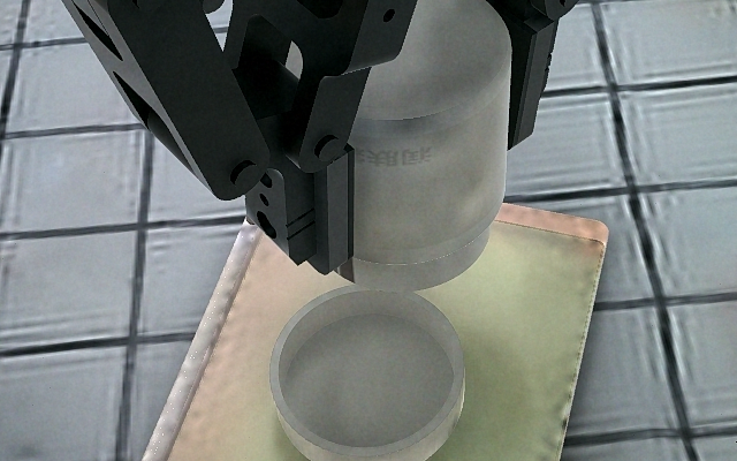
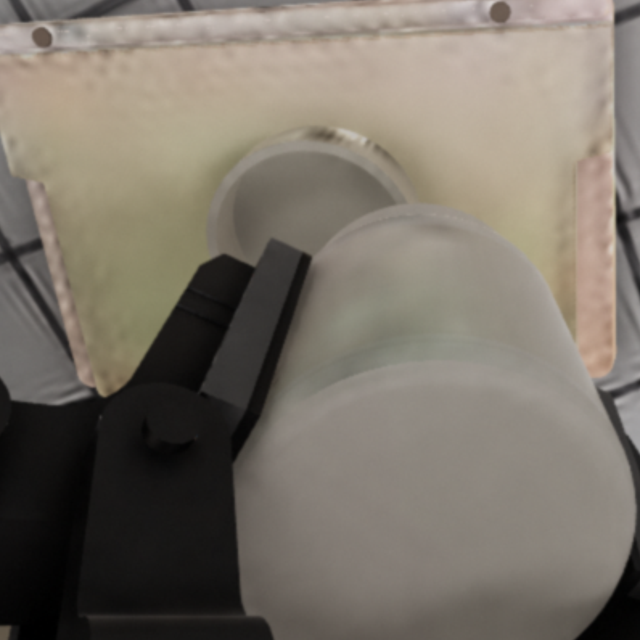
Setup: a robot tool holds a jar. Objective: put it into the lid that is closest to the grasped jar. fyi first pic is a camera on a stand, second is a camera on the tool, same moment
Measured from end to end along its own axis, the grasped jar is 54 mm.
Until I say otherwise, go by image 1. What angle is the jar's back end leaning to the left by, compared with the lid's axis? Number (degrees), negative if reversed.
-1
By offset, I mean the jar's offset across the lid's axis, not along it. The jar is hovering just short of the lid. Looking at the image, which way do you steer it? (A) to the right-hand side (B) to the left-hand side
B
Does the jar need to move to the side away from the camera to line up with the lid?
No
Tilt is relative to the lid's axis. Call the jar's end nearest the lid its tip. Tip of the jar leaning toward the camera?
Yes
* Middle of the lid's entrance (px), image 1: x=366, y=365
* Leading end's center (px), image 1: x=400, y=222
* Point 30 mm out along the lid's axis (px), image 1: x=357, y=299
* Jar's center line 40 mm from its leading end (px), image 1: x=394, y=92
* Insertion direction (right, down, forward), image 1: [0.07, 0.57, 0.82]
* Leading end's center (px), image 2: x=417, y=310
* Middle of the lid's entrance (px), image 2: x=311, y=243
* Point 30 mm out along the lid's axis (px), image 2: x=272, y=313
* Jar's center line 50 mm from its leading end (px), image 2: x=430, y=519
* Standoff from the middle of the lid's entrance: 25.5 mm
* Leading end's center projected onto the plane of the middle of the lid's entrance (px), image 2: x=427, y=250
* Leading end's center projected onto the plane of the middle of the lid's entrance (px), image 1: x=405, y=281
